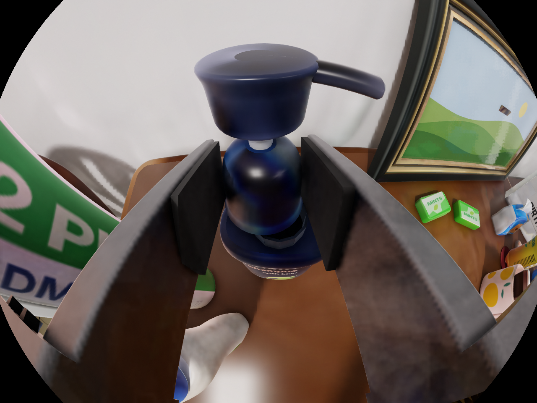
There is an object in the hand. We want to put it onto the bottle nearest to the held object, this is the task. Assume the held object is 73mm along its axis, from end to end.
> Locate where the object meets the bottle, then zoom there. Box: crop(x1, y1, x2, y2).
crop(110, 0, 430, 320)
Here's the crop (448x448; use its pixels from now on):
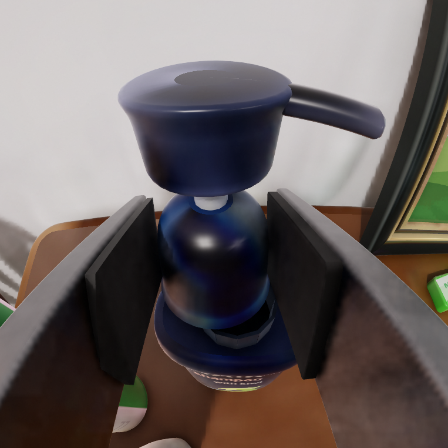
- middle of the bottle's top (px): (236, 297)
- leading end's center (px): (215, 278)
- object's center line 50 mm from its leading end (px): (209, 166)
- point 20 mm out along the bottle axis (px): (237, 272)
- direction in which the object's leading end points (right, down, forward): [0.01, 0.52, 0.85]
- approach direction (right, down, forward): [0.03, 0.44, 0.90]
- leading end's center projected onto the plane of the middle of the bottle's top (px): (215, 281)
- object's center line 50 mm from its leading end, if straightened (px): (203, 179)
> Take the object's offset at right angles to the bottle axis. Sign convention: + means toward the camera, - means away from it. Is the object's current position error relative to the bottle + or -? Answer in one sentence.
The error is -.
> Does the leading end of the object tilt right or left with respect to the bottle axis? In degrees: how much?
left, 1.6°
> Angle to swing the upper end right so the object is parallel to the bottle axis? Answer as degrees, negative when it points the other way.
-1.6
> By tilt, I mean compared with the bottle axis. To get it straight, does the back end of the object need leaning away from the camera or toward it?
Toward the camera
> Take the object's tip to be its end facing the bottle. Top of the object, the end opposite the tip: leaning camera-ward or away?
Away
